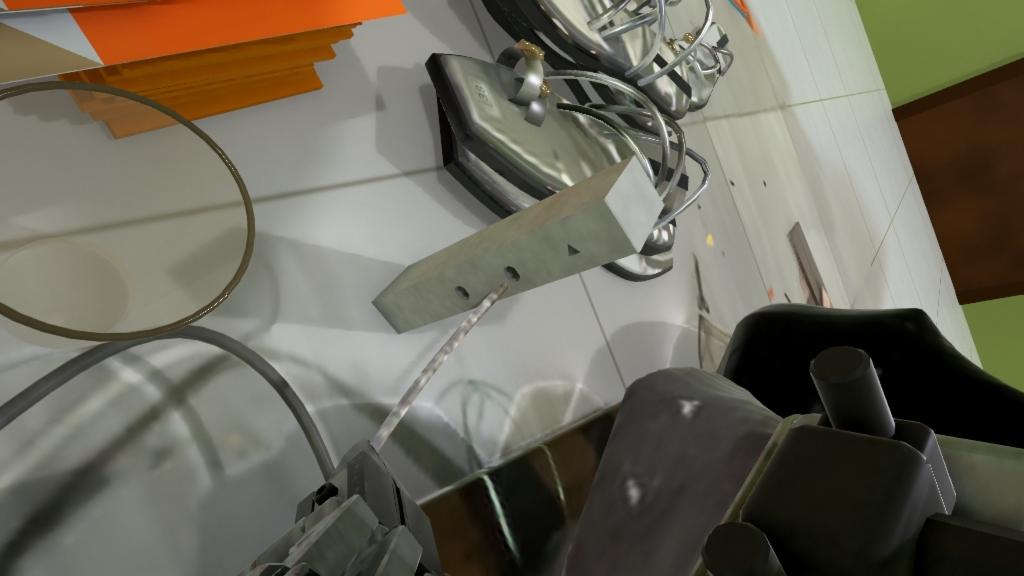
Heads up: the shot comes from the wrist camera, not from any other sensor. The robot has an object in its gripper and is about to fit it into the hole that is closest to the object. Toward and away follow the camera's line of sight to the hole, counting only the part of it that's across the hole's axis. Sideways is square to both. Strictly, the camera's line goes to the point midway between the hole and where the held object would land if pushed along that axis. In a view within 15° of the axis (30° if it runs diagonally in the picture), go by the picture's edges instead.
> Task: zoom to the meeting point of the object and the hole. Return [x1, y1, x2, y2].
[440, 240, 540, 340]
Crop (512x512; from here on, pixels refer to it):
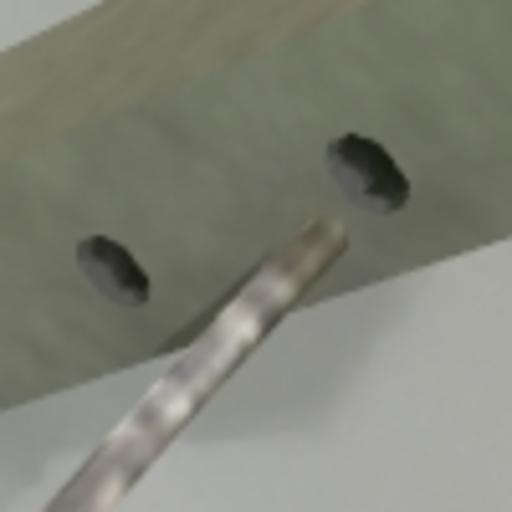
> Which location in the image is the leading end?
(329, 232)
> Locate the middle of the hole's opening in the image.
(366, 174)
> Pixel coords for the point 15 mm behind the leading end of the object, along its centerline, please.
(239, 348)
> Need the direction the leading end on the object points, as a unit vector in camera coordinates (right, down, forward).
[0.45, -0.60, 0.66]
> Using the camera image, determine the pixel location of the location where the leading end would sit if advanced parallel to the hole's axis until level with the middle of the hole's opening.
(357, 195)
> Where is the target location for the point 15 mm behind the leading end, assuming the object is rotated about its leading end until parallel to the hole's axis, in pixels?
(240, 347)
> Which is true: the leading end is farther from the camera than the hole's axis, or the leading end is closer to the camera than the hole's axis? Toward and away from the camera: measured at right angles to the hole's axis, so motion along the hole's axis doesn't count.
Farther
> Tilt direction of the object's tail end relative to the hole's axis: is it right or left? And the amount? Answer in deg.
0°
